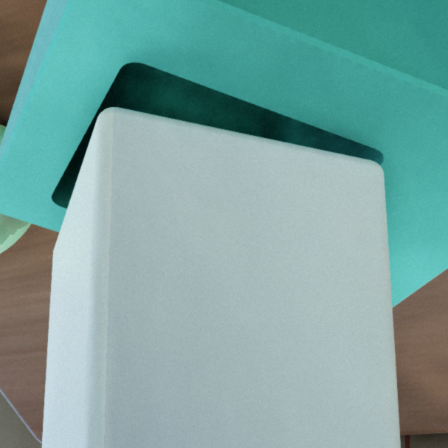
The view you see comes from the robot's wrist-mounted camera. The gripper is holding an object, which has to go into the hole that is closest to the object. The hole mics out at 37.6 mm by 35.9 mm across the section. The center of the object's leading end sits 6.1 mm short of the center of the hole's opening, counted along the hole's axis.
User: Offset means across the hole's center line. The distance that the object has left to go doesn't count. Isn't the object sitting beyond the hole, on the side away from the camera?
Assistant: No
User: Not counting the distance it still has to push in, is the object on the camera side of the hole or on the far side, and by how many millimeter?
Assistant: On the camera side, 2.0 mm.
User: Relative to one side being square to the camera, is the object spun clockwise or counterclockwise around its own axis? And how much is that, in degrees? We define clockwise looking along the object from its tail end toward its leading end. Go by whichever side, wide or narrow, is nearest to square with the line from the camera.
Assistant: 17° clockwise
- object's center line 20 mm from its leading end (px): (205, 346)
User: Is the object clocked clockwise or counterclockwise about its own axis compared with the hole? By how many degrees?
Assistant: 7° counterclockwise
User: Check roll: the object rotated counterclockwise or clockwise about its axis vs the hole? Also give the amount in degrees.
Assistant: 7° counterclockwise
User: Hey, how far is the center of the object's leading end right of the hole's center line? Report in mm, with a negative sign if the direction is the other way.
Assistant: 0.4
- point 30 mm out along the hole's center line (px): (184, 382)
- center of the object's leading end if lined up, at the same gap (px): (202, 216)
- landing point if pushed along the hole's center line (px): (209, 172)
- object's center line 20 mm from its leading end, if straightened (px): (191, 345)
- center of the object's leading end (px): (205, 208)
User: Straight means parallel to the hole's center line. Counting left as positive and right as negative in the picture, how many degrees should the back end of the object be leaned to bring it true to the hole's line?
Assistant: 5°
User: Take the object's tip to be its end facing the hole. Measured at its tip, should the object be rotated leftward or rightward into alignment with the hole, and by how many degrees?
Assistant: Rightward, 5°
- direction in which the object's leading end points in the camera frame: [0.05, -0.73, 0.68]
